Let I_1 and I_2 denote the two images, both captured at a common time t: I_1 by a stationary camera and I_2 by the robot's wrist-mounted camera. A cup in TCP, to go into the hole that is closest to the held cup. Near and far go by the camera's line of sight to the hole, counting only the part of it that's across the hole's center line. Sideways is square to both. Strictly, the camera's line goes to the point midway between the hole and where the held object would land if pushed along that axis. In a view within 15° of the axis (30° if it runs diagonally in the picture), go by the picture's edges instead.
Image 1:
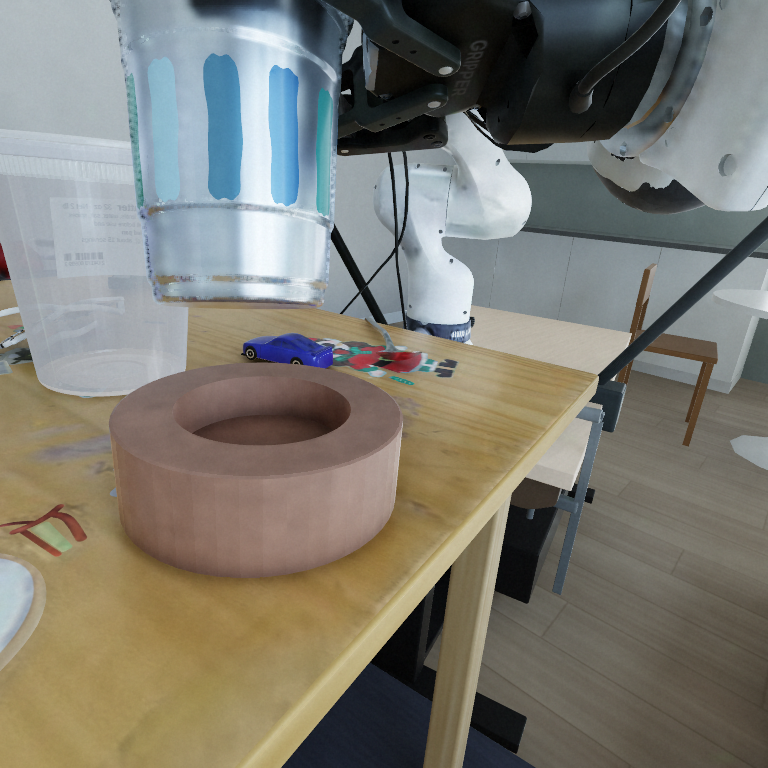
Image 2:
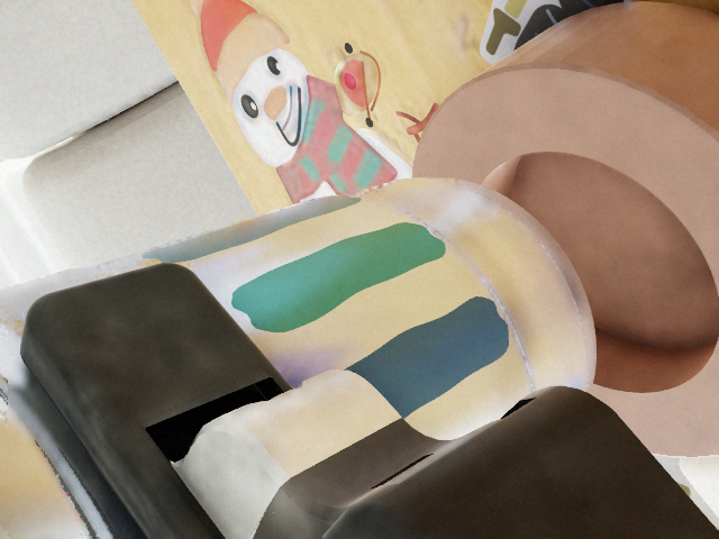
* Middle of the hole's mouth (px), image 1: (264, 405)
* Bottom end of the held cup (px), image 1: (242, 306)
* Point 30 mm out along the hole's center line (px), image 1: (264, 335)
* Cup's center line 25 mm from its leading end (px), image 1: (240, 243)
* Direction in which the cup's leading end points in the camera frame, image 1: [0.00, 0.99, 0.10]
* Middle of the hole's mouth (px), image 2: (582, 278)
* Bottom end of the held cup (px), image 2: (465, 317)
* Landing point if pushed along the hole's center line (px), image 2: (561, 231)
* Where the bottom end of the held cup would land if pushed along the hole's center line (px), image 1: (243, 396)
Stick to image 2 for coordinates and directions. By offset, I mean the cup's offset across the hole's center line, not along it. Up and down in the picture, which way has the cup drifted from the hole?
Up
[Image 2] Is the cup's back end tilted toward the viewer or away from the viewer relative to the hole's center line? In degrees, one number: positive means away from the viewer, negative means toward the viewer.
-14
